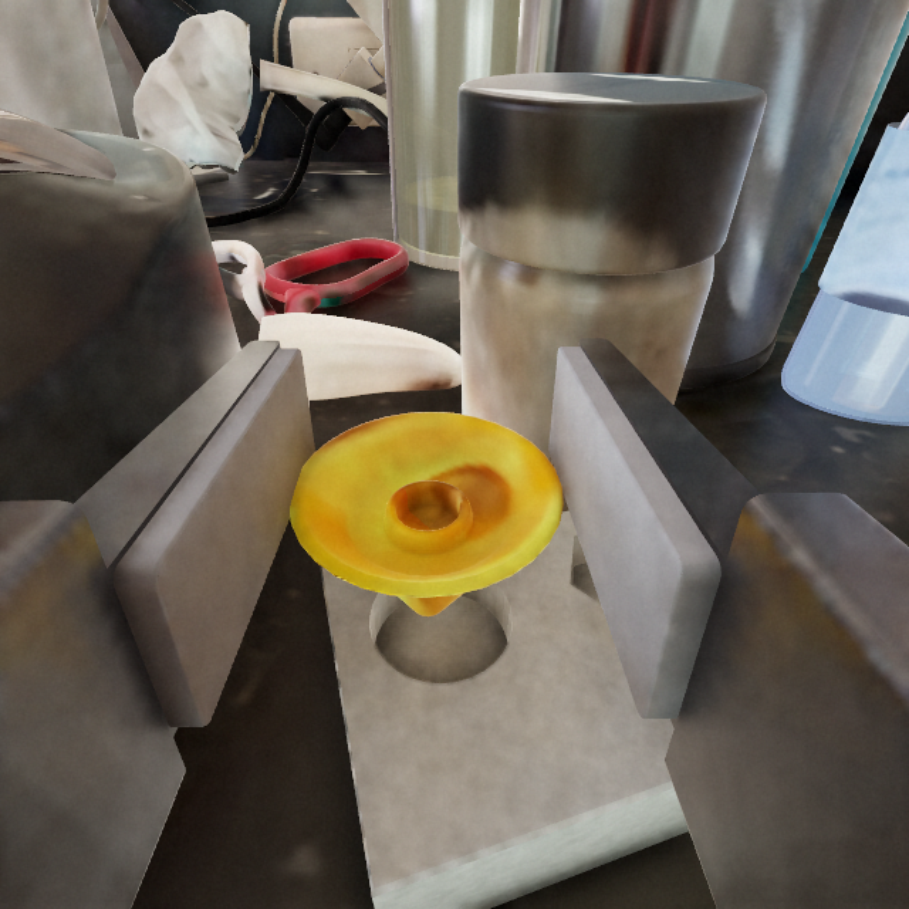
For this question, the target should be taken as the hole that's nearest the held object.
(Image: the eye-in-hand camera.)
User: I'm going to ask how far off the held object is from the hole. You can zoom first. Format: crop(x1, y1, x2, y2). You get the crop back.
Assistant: crop(200, 440, 610, 850)
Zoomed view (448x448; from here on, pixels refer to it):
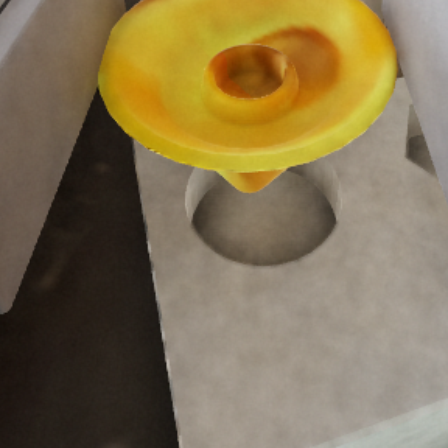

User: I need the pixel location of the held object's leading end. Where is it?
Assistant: (251, 139)

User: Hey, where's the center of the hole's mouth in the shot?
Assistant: (263, 192)

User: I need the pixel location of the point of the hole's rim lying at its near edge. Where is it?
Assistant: (265, 266)

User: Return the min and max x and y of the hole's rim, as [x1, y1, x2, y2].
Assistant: [185, 132, 342, 265]

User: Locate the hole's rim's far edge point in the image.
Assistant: (262, 132)

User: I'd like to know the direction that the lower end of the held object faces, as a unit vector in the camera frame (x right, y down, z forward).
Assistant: [0.00, 0.79, 0.61]

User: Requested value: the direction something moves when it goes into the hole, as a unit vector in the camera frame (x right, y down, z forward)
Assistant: [-0.01, 0.78, 0.62]

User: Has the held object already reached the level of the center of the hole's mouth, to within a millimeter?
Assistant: no

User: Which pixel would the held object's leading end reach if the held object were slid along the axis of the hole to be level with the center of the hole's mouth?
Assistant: (253, 217)

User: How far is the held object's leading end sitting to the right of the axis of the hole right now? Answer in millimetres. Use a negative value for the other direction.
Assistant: -1.8

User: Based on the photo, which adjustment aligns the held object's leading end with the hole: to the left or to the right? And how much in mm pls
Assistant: 1.8 mm right

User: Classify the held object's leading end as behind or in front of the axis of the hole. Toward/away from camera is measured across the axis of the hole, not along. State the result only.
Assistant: in front

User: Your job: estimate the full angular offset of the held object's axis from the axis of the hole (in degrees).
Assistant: 1
